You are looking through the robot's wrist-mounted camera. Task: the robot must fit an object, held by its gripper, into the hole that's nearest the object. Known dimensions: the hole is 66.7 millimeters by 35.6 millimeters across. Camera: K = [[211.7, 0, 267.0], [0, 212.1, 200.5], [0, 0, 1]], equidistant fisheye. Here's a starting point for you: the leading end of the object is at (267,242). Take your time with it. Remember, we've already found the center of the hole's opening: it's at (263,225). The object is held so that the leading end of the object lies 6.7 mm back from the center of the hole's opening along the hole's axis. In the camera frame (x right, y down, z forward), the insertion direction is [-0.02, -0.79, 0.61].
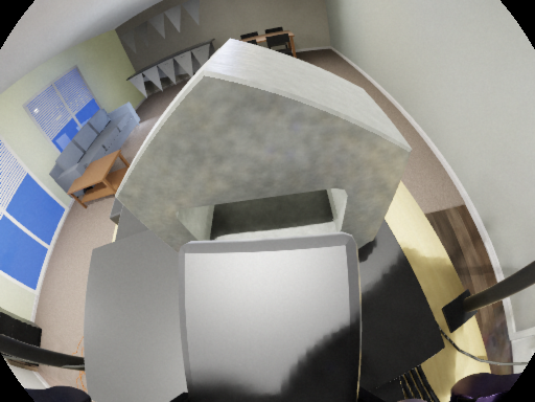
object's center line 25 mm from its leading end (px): (270,304)
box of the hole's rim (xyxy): [170, 186, 349, 249]
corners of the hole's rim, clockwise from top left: (170,210), (349,186), (339,235), (207,249)
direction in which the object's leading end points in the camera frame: [-0.04, -0.95, 0.31]
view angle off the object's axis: 83°
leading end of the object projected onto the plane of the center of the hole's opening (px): (267,227)
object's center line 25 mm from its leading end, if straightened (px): (269,304)
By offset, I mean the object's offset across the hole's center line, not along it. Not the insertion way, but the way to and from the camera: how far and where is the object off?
1.8 mm too far from the camera
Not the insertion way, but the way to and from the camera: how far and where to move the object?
1.8 mm closer to the camera
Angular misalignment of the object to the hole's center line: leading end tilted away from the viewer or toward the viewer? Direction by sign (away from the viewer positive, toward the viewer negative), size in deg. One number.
-19
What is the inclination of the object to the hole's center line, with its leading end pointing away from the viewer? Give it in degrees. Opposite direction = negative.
-19
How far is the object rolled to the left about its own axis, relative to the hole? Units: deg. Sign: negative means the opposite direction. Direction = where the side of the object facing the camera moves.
-1
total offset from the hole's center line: 0.25 cm
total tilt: 19°
